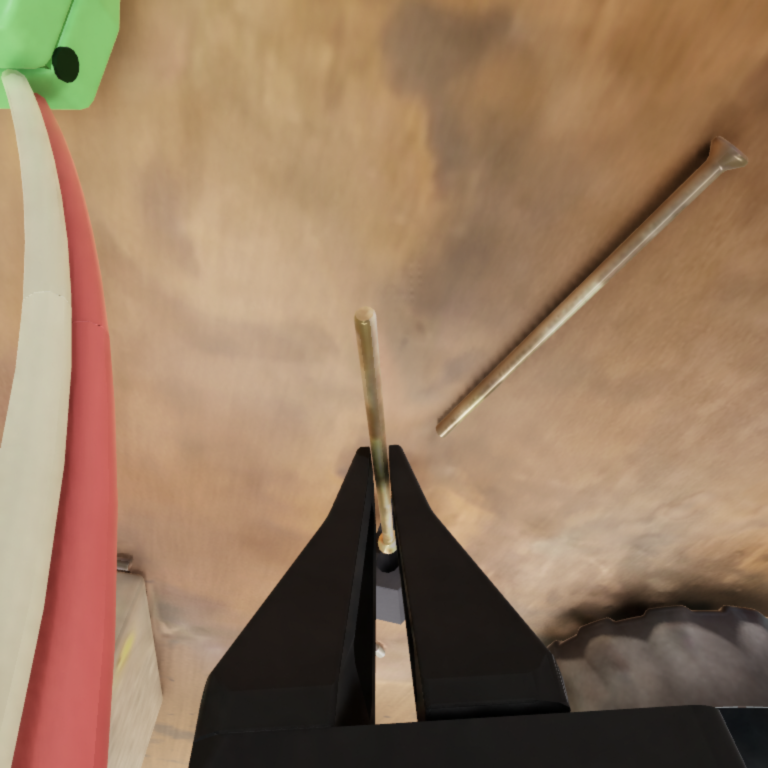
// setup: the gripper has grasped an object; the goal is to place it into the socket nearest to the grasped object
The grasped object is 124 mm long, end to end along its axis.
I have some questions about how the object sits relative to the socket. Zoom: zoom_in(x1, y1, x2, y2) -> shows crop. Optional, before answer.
zoom_in(340, 460, 470, 590)
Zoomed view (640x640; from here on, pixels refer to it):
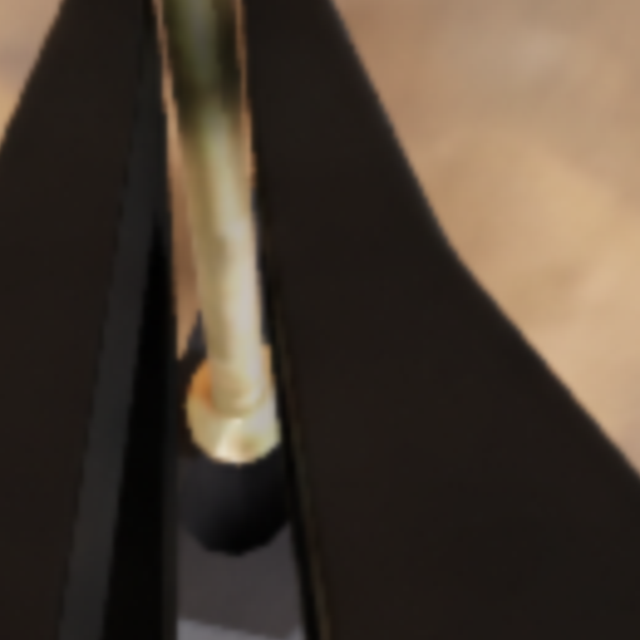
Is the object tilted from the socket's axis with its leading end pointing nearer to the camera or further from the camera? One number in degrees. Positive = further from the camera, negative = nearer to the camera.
13
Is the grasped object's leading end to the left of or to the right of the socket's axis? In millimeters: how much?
Right, 1 mm
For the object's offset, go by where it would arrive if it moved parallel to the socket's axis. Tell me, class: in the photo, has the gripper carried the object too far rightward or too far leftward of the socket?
It has carried it too far rightward.
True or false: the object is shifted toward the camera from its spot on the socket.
False
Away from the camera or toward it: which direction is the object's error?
Away from the camera.
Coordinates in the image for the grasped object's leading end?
x=241, y=407
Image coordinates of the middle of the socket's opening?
x=238, y=494
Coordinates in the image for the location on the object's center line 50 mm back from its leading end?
x=212, y=135
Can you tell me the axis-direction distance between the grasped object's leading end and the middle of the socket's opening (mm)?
6 mm
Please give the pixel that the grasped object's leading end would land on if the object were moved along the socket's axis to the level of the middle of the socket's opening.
x=245, y=451
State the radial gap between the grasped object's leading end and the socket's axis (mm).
4 mm
